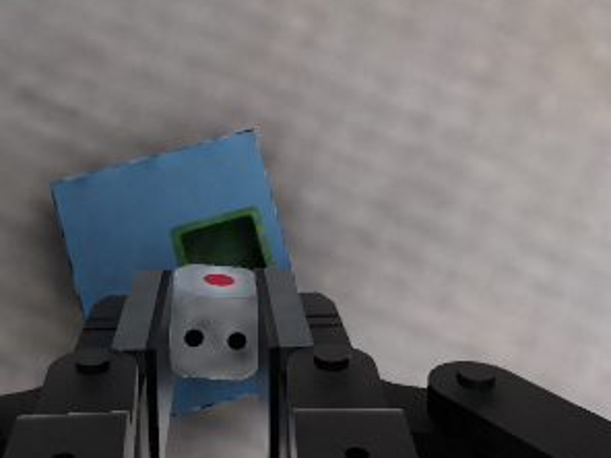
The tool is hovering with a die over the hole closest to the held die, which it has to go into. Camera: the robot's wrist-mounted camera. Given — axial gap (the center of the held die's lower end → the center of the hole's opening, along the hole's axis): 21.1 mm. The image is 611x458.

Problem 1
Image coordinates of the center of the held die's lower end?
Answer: [214, 303]
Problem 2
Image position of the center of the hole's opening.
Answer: [225, 261]
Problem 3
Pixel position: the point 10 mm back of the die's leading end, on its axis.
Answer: [215, 326]
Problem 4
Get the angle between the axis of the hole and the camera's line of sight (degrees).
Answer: 1 deg
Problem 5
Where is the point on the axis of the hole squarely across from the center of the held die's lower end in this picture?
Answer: [226, 263]
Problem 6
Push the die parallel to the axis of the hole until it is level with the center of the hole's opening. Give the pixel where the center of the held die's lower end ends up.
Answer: [214, 296]
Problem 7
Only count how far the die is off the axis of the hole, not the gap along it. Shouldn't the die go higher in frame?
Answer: Yes
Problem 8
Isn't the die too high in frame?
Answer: No
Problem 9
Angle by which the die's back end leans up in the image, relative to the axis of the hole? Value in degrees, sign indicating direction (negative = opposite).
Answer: -20
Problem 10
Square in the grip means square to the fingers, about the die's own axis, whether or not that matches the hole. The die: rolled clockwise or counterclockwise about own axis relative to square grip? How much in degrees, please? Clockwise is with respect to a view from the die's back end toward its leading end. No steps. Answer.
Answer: Clockwise, 6 deg
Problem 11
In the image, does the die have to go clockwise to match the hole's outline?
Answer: No.
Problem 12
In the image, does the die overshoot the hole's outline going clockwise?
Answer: Yes.
